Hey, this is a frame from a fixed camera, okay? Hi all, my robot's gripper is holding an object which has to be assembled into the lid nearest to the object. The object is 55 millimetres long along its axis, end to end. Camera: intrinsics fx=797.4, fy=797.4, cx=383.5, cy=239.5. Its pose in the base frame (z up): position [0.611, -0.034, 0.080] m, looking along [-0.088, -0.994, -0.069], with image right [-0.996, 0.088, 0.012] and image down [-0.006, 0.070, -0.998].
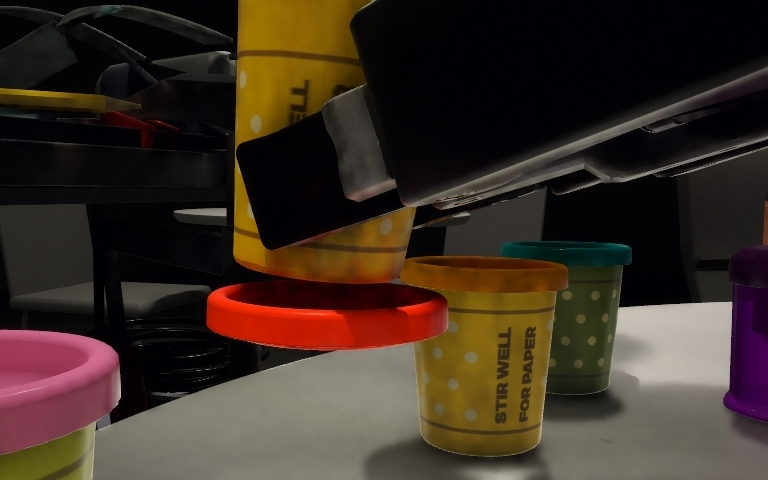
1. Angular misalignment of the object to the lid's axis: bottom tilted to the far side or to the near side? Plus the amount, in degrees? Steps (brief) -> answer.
If it were straight, the object would be seen about 84° from end-on
It's seen about 82° from end-on
Its tail end leans 84 - 82 = 2° to the near side, so its bottom points to the far side
So: 2 degrees to the far side

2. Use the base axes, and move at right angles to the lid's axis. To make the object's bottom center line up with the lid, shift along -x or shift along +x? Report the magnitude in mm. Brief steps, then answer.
Move right ≈ 2.7 mm, along [-1.00, 0.01, 0.00]
Move to the far side ≈ -6.4 mm, along [-0.01, -1.00, 0.00]
x: 2.7 × -1.0 + -6.4 × -0.01 = -2.6 mm
So: 2.6 mm -x

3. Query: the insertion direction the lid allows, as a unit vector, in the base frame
[0.00, 0.00, -1.00]

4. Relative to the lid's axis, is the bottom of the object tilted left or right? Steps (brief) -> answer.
Bottom at (317, 270)
50 mm back along its center line: (344, 41)
If it were straight, that would be at (318, 41)
The difference has a component of 25.7 px right
At about 4.63 px/mm, that's 25.7 / 4.63 = 5.6 mm
Its tail end leans asin(5.6 / 50) = 6° that way, so its bottom points left
So: Left

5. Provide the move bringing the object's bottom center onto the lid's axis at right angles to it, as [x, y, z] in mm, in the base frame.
[-2.6, 6.4, 0.0]

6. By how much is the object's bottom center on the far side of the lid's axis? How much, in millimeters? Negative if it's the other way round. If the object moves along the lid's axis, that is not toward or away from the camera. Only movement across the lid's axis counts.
6.4
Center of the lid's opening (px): (329, 294)
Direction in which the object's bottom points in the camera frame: [-0.13, 0.99, 0.10]
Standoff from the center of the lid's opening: 4.5 mm
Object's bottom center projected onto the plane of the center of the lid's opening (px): (317, 290)
